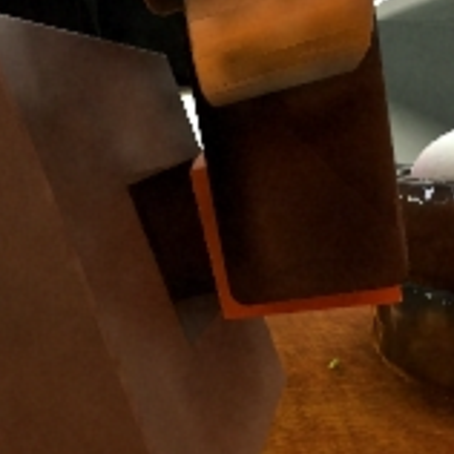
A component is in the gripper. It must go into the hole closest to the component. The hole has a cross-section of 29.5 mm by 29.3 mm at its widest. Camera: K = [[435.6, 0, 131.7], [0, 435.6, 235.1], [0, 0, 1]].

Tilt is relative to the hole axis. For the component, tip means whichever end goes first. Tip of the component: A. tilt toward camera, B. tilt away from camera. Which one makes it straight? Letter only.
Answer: B

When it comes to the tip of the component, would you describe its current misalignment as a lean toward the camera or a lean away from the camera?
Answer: Toward

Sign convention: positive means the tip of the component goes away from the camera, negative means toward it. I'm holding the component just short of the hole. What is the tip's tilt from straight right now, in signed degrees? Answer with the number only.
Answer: -13

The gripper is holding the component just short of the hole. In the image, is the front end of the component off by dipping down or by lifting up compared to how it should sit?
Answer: up

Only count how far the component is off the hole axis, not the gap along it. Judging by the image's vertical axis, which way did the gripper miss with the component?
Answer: Up

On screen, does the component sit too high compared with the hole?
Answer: Yes
